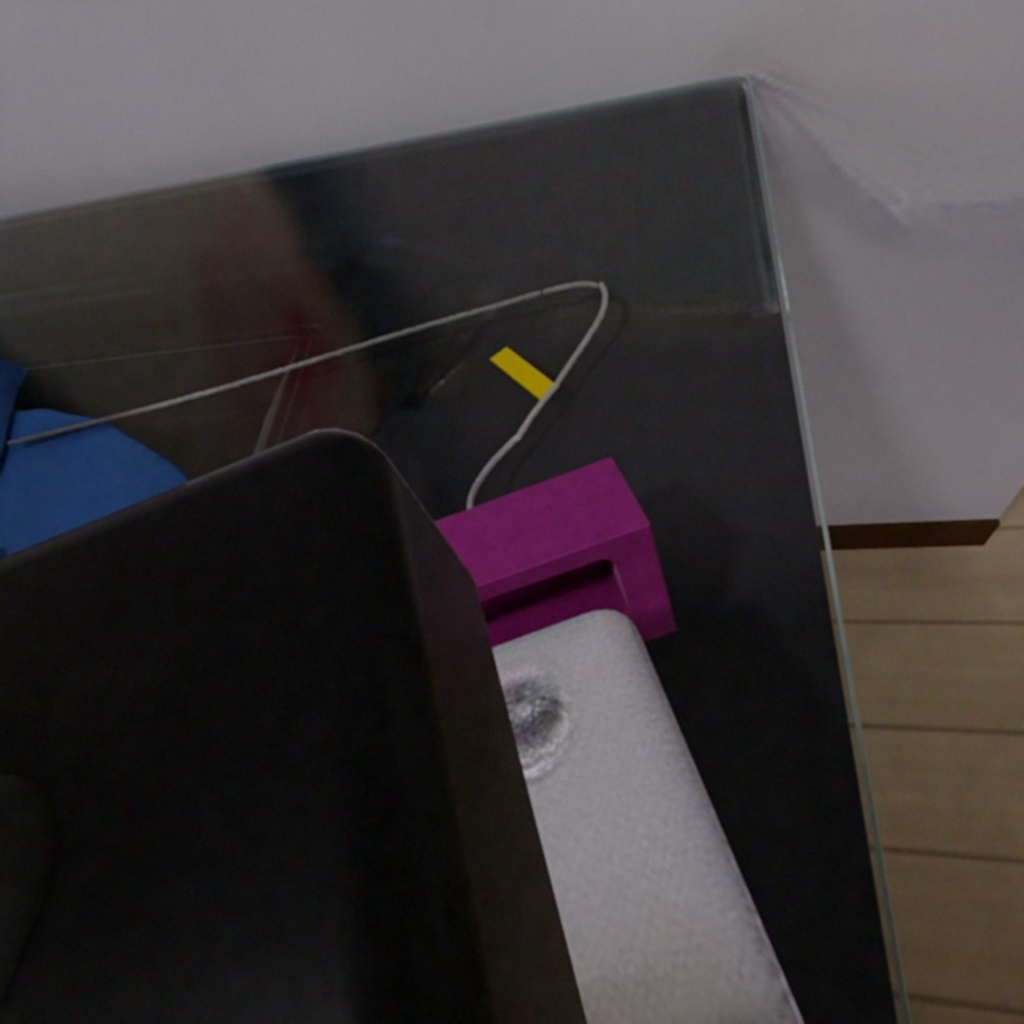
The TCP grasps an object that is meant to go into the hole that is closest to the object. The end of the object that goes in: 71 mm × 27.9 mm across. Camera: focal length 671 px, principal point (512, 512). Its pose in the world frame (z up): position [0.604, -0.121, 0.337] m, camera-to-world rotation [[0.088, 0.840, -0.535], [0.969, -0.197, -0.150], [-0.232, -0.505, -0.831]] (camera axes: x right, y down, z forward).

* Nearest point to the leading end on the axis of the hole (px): (542, 689)
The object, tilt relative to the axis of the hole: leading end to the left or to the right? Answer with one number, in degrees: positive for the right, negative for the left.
0
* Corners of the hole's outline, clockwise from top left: (412, 625), (613, 554), (632, 616), (445, 682)
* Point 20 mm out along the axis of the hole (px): (535, 660)
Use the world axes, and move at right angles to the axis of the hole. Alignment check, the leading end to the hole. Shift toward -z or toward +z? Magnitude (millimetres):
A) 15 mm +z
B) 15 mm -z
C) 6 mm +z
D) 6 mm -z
B
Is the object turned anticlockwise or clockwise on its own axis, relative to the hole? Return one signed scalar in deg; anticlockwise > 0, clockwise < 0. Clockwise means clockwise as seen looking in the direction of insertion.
2
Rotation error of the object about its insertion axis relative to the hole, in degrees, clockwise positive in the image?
-2
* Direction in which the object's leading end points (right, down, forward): [-0.17, -0.61, 0.78]
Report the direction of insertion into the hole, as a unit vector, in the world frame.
[-0.91, -0.17, -0.38]
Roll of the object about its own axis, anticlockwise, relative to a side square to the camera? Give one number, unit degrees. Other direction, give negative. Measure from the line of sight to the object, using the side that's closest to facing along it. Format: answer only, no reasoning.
10
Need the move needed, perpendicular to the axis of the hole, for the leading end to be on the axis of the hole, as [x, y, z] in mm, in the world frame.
[5.8, 2.2, -14.8]
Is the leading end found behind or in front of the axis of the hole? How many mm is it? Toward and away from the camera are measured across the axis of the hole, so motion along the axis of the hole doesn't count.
16 mm in front
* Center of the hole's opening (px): (525, 621)
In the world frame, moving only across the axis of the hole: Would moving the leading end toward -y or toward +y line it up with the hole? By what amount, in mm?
2 mm +y
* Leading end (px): (524, 659)
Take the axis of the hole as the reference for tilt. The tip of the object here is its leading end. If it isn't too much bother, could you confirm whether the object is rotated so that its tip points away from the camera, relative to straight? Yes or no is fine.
No
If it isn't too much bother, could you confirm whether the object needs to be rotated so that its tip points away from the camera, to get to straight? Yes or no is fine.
Yes
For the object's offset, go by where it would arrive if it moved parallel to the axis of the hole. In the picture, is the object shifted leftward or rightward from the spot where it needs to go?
It's shifted leftward.
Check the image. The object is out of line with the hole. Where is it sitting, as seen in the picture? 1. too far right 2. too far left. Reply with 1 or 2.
2
